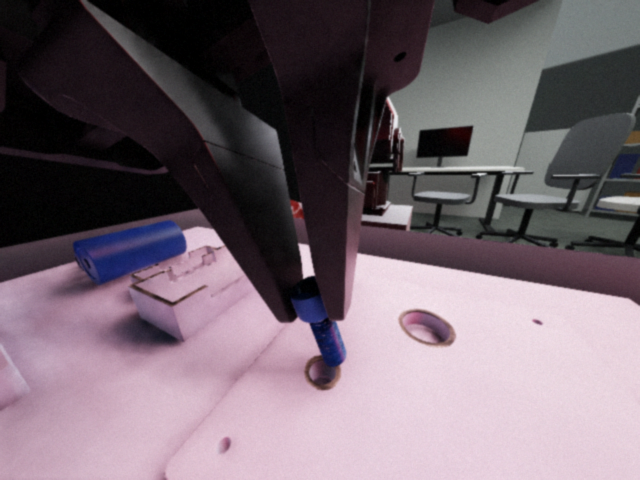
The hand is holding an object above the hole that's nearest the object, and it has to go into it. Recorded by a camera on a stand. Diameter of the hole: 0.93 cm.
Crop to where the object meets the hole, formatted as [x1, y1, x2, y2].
[280, 280, 410, 410]
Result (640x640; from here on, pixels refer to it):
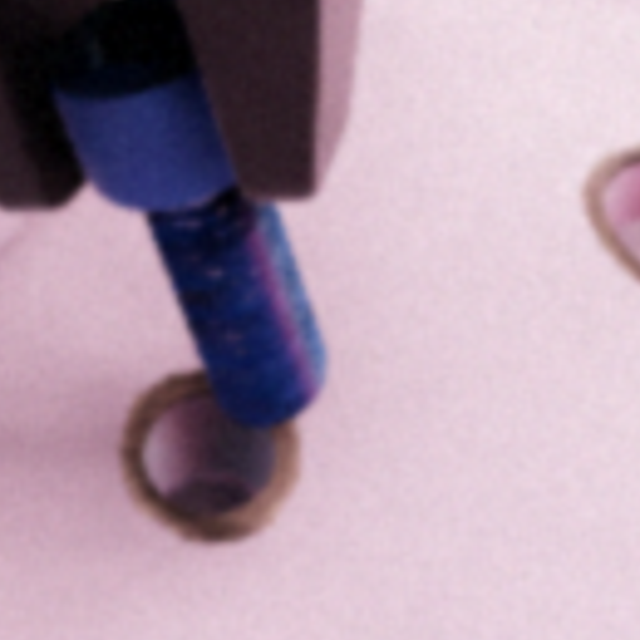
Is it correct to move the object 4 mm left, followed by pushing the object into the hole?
Not yet. Tilt the object's rear end 16° right and 2° toward the camera, pivoting on its lower end. Then make that move, and guide it straight in.
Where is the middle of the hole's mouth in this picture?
(209, 448)
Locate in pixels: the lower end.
(272, 377)
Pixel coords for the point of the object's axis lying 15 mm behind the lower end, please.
(208, 202)
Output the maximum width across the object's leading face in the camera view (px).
121
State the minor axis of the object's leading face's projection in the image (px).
99
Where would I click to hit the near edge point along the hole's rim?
(208, 516)
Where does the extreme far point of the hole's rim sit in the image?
(210, 387)
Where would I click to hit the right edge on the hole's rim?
(276, 448)
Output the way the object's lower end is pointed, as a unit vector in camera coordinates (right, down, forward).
[0.29, 0.91, 0.30]
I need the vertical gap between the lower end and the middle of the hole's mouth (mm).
7
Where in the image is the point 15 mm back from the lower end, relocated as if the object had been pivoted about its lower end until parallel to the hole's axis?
(273, 201)
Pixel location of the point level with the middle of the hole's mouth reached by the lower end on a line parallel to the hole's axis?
(272, 454)
